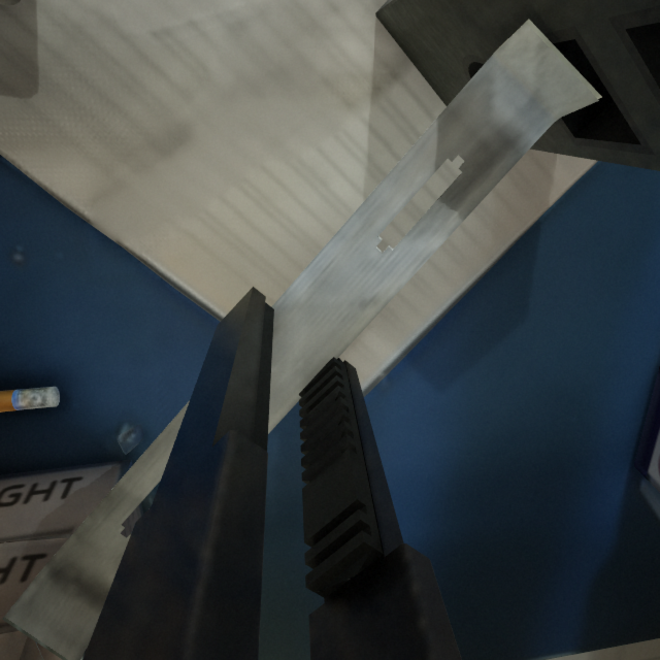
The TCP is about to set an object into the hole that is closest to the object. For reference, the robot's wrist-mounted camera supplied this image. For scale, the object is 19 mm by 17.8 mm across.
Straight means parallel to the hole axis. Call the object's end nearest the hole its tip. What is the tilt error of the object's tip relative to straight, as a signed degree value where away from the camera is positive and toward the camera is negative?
+3.6°

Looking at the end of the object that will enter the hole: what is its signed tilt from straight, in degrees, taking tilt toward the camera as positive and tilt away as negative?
-3.6°

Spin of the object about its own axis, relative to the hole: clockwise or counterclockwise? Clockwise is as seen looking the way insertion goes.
Counterclockwise

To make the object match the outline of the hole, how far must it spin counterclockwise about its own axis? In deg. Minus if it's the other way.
-12.5

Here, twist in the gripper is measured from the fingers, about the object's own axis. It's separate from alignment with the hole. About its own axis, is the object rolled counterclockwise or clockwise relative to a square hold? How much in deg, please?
Counterclockwise, 12.5 degrees

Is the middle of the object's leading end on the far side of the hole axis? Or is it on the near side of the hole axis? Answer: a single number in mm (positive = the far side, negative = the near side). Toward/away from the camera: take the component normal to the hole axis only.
-1.8

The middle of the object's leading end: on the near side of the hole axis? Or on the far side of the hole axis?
Near side

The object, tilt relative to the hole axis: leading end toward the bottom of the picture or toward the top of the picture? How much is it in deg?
Up, 4.3 degrees
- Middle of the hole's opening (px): [574, 95]
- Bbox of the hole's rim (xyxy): [515, 39, 641, 145]
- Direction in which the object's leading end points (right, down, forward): [0.66, -0.74, -0.14]
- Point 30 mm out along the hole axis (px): [458, 206]
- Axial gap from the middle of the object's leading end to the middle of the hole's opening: 1.9 mm
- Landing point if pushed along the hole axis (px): [552, 65]
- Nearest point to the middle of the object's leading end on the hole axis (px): [567, 102]
